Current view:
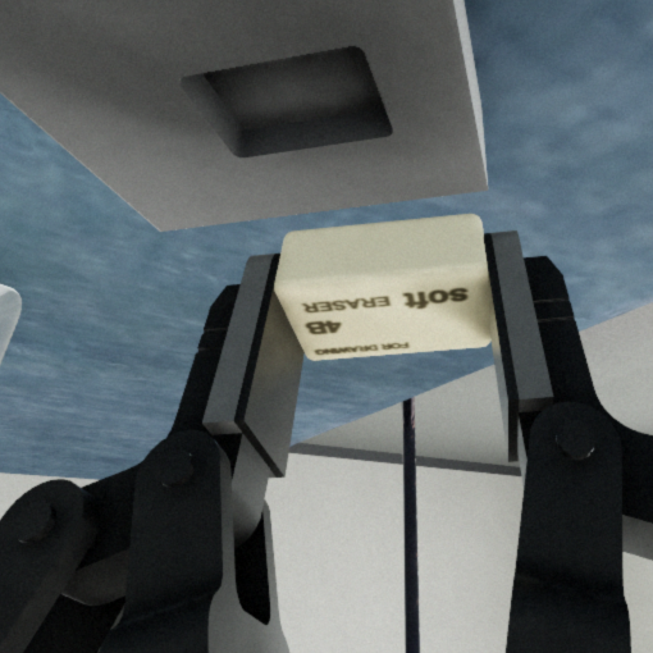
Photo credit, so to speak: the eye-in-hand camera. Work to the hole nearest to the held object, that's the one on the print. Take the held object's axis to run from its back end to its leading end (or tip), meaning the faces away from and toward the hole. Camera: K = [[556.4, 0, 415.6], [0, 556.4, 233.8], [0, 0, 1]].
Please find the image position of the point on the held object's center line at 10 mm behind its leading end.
[389, 297]
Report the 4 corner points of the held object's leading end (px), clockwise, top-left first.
[283, 227], [480, 208], [484, 290], [315, 305]
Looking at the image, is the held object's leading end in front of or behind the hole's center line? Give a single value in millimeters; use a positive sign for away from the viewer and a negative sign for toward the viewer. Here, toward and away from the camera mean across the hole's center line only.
8.7
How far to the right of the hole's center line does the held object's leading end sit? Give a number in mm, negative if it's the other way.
24.6
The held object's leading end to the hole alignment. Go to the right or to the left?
left
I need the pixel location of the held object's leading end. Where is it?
[390, 261]
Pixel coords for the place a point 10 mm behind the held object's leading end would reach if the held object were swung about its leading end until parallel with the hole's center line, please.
[389, 303]
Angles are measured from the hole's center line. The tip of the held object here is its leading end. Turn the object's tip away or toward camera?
toward
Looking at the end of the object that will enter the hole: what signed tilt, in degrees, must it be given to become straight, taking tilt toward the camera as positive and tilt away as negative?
13°
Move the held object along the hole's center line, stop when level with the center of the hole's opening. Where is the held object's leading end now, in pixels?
[393, 145]
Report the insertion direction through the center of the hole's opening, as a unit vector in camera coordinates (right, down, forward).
[0.00, -0.85, 0.52]
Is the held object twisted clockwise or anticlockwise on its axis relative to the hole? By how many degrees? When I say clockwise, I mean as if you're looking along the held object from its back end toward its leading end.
5° clockwise
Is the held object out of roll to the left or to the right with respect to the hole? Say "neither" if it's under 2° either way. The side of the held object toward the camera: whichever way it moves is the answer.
right
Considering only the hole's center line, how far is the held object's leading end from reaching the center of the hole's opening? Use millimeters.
32.4 mm
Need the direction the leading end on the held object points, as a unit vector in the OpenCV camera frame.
[-0.01, -0.71, 0.70]
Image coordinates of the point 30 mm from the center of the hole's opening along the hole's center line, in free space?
[273, 219]
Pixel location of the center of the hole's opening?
[291, 108]
